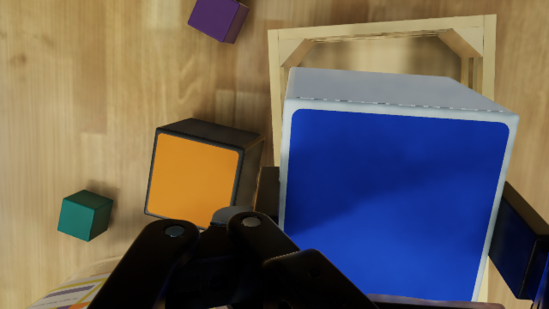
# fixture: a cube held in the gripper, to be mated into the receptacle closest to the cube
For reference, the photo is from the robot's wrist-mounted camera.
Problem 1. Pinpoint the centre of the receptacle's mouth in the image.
(378, 179)

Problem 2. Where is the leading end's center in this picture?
(360, 147)

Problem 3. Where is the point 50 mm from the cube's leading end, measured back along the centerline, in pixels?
(376, 188)

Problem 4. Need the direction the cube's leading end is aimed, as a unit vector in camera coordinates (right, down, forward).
[0.06, -0.32, 0.95]

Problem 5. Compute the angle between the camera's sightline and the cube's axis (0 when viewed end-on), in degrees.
19 degrees

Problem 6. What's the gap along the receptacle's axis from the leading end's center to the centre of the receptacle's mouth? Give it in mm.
Can't tell exactly from nearly end-on: probably 10 to 36 mm. A side view would settle it.

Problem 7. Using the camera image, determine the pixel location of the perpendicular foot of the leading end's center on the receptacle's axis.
(378, 191)

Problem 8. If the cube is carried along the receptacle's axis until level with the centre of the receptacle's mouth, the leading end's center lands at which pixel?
(361, 139)

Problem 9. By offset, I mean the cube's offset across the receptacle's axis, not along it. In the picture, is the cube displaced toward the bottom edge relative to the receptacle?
No

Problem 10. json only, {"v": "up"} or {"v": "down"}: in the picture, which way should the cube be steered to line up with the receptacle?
{"v": "down"}

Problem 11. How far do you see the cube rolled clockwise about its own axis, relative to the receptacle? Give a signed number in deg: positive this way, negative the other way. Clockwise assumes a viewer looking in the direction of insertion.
+7

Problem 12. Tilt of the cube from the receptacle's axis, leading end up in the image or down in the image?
Up

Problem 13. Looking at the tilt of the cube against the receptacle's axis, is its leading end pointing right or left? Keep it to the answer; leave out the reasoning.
Left
